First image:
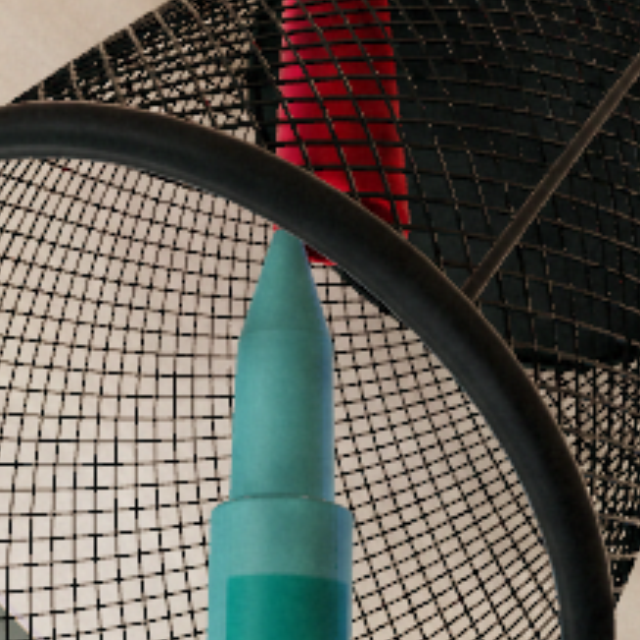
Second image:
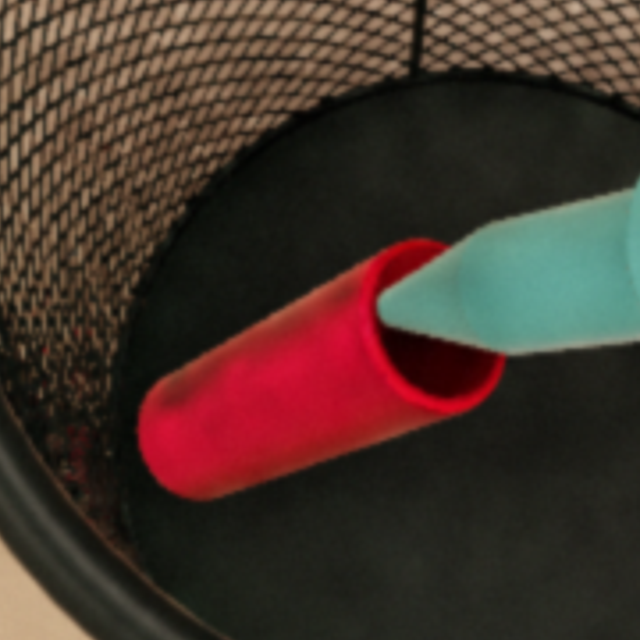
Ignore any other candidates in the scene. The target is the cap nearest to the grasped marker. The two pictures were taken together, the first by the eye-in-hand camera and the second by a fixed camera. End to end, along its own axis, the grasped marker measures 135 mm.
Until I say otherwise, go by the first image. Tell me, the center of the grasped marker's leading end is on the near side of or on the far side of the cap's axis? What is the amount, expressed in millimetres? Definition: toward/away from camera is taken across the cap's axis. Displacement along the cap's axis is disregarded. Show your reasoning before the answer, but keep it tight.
The first image: leading end at (287, 231), cap at (341, 230)
The second image: leading end at (388, 308), cap at (438, 323)
Let g be the gap along the axis, d the offset away from the first image's camera, and s the offset to the right in the first image
s ≈ -6.5 mm
In the first image it looks -0.1 mm out along the axis: 0.81 g + 0.59 d + 0.01 s = -0.1
In the second image it looks -3.0 mm across the axis (down is positive): 0.97 d - 0.25 s = -3.0
Solving: g = 3.4 mm, d = -4.8 mm
Final answer: Near side, 4.8 mm

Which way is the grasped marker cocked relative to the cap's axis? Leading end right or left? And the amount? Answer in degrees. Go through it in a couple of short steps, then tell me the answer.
Leading end at (287, 231)
30 mm back along its center line: (282, 468)
If it were straight, that would be at (286, 451)
The difference has a component of 4.7 px left
At about 9.06 px/mm, that's 4.7 / 9.06 = 0.5 mm
Its tail end leans asin(0.5 / 30) = 1° that way, so its leading end points right
Final answer: Right, 1 degree

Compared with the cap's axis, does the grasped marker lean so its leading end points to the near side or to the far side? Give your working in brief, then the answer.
If it were straight, the grasped marker would be seen about 54° from end-on
It's seen about 65° from end-on
Its tail end leans 65 - 54 = 11° to the far side, so its leading end points to the near side
Final answer: Near side

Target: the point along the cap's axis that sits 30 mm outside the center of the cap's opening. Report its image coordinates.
(344, 443)

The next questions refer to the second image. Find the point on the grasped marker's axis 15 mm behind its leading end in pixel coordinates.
(508, 287)

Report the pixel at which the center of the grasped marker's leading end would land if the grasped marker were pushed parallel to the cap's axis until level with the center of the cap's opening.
(365, 319)

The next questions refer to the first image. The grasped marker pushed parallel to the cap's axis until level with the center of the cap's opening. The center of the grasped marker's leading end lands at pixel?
(287, 207)

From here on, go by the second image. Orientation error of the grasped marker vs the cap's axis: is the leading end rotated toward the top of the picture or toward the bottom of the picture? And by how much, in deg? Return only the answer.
Up, 10 degrees

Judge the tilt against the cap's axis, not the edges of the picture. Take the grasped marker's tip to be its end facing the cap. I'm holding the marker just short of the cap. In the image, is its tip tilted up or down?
Up
